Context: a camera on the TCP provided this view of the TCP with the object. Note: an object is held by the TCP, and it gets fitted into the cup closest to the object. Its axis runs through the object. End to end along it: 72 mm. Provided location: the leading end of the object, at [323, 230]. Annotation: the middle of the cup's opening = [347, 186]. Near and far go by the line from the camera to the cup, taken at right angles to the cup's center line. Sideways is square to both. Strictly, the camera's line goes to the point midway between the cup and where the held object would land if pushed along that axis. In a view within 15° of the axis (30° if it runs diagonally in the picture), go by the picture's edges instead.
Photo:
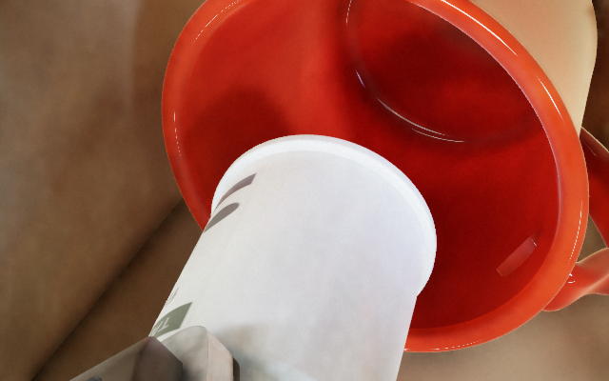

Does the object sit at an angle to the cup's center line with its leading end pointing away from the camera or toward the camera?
Away
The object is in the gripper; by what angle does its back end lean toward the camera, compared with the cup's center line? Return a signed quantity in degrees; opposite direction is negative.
+7
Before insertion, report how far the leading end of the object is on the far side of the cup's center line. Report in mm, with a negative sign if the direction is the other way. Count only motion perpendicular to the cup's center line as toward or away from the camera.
+8.2
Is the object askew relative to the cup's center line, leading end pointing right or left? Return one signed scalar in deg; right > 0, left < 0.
-9
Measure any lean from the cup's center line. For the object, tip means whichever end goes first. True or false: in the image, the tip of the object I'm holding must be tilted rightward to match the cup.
True
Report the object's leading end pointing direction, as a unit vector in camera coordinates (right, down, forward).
[0.25, -0.54, 0.80]
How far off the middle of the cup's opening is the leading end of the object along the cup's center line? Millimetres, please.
5.9 mm
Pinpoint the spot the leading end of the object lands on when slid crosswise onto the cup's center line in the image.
[335, 202]
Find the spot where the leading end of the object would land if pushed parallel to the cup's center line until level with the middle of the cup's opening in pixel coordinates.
[335, 213]
